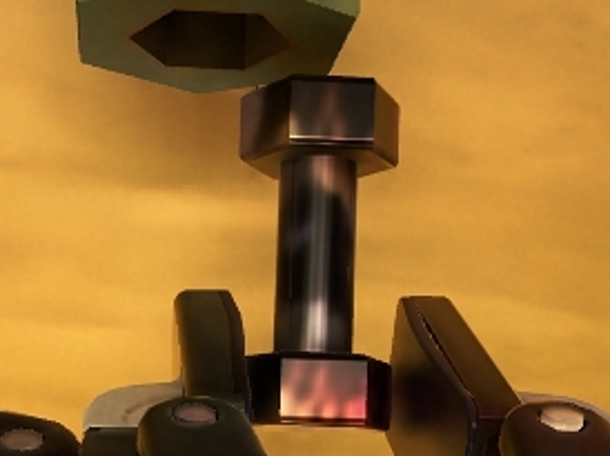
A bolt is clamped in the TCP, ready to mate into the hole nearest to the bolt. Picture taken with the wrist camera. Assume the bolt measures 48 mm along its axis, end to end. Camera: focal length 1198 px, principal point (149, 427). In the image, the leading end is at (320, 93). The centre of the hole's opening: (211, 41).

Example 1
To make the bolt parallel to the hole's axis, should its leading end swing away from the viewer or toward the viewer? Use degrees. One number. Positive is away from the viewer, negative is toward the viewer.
1

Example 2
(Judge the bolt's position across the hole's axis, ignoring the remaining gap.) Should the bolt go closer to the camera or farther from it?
Closer

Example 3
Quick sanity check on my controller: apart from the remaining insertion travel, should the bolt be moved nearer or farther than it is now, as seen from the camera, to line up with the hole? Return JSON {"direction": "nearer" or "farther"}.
{"direction": "nearer"}

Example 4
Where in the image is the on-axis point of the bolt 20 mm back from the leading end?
(316, 231)

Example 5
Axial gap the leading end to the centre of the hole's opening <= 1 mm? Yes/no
no

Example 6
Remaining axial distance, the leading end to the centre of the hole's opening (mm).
6.7 mm

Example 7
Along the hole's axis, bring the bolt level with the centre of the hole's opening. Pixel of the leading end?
(322, 47)

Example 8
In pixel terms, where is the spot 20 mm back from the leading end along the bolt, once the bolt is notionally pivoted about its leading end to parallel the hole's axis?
(316, 230)
